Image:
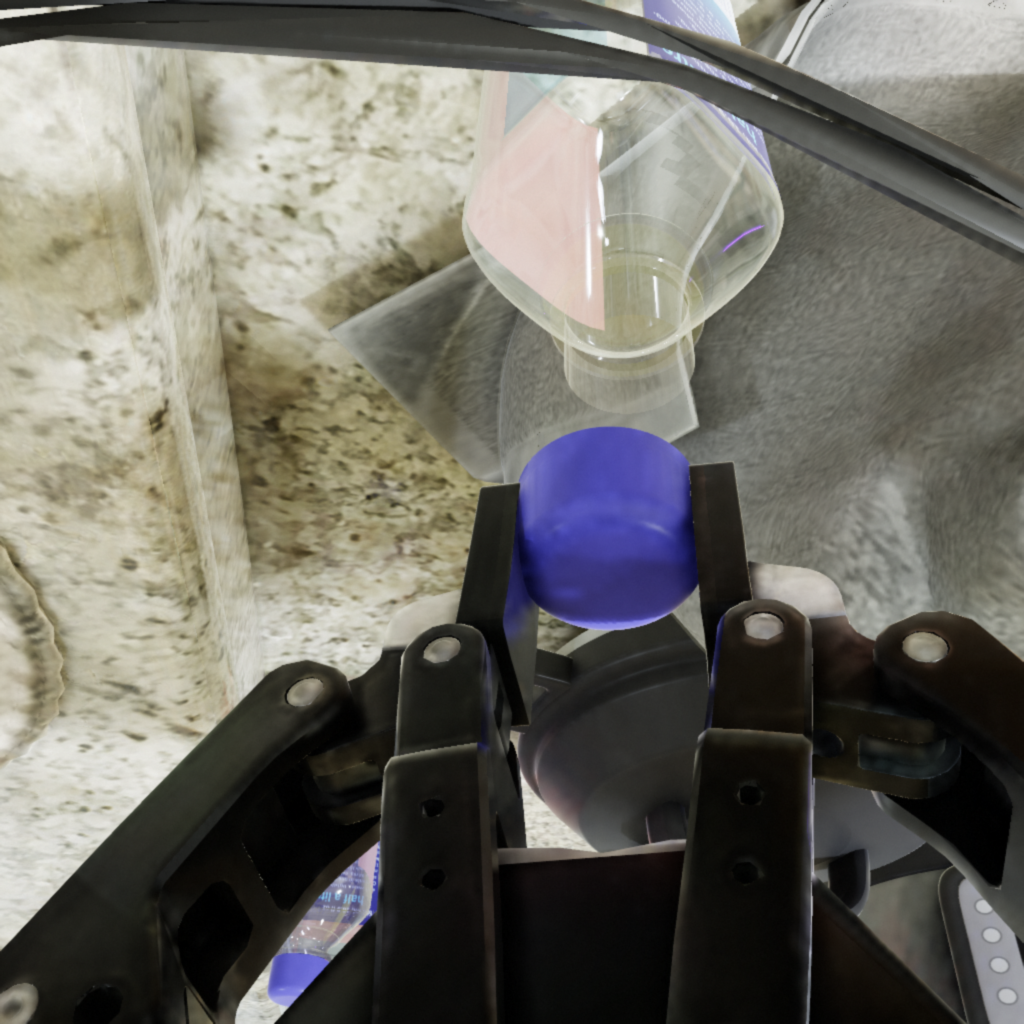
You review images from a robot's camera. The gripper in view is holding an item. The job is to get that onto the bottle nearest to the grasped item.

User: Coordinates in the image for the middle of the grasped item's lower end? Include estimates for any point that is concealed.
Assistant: (606,495)
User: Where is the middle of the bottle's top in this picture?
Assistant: (629,366)
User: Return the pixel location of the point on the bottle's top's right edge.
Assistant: (695,363)
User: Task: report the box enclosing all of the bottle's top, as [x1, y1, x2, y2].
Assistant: [563, 314, 695, 414]
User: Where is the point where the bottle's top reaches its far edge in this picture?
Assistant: (630,414)
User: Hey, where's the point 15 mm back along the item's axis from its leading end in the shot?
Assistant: (609,557)
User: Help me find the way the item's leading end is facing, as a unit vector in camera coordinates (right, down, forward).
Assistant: [0.03, -0.69, 0.72]
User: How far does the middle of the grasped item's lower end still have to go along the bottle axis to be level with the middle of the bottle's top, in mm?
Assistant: 34 mm
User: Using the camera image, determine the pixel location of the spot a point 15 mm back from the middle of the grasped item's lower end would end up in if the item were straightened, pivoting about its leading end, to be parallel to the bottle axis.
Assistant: (607,563)
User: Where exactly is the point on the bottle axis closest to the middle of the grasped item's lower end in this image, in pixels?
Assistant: (635,495)
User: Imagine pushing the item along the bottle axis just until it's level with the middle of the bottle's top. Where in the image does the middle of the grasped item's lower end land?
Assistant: (603,367)
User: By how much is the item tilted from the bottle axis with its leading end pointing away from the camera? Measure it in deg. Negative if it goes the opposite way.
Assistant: +5
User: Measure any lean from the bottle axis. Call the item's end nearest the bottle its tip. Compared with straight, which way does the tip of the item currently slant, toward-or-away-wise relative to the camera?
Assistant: Away from the camera
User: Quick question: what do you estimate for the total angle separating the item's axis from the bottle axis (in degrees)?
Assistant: 6
